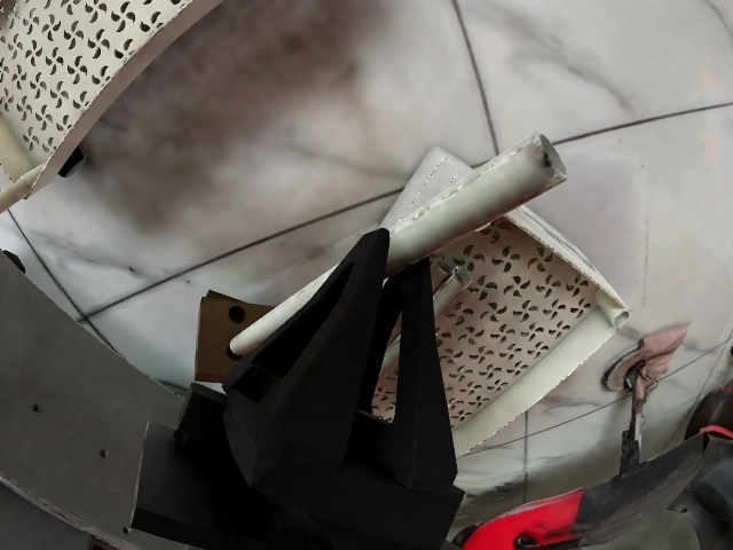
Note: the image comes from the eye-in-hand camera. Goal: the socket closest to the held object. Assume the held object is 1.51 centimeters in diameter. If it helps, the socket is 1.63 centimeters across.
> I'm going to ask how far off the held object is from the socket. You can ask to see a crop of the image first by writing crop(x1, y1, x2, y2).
crop(170, 280, 290, 400)
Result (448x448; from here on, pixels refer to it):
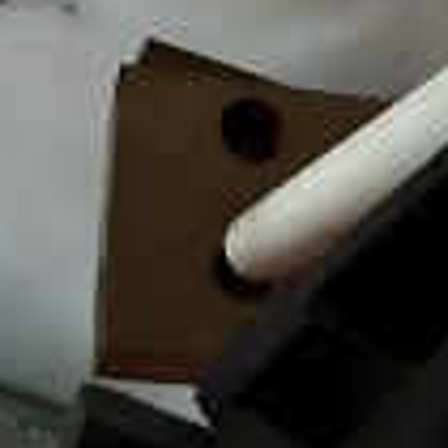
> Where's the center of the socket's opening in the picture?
(248, 267)
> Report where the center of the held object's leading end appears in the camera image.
(257, 246)
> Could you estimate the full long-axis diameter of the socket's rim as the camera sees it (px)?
72 px
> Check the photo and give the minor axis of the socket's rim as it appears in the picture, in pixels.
66 px
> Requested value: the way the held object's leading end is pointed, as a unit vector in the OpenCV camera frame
[-0.59, 0.34, 0.73]
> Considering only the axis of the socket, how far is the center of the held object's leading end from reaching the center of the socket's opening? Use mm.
Hard to tell at this size: about 0 to 27 mm. A closer look would settle it.
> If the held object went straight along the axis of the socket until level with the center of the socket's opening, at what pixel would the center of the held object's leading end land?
(245, 266)
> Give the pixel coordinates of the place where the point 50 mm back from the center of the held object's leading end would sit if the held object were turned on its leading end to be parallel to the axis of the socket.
(307, 167)
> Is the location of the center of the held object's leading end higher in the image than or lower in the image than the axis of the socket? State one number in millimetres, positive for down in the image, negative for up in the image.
-0.1
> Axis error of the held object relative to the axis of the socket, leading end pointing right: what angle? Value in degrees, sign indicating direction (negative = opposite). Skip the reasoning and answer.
-6.7
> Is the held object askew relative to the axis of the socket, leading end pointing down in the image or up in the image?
Up
